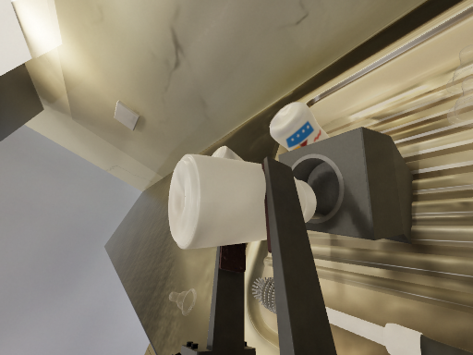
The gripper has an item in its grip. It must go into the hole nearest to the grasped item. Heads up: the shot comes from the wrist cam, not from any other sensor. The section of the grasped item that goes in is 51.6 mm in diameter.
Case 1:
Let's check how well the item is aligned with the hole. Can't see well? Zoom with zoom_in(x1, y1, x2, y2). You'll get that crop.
zoom_in(130, 20, 390, 280)
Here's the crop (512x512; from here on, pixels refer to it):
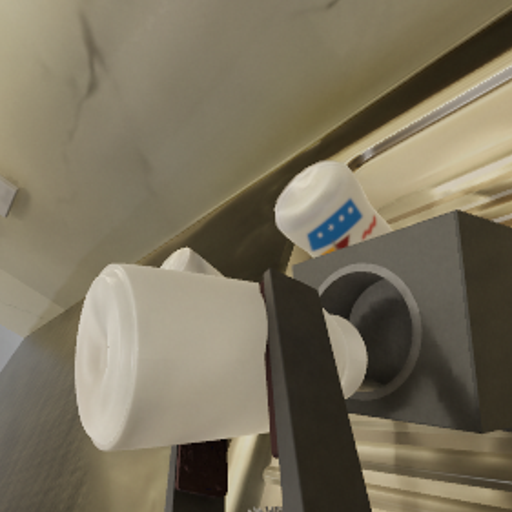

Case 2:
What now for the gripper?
Swing the item's tail end 4° to the far side, pivoting on its leading end. Shift the item 11.9 mm toward the top of the picture. Then push it straight in.

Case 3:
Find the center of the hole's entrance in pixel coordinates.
(354, 330)

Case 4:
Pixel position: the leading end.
(330, 357)

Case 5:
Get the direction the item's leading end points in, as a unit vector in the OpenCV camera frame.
[0.84, 0.08, 0.54]

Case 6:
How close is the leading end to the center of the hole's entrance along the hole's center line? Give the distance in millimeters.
16.9 mm

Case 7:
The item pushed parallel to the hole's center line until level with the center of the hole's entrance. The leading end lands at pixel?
(356, 357)
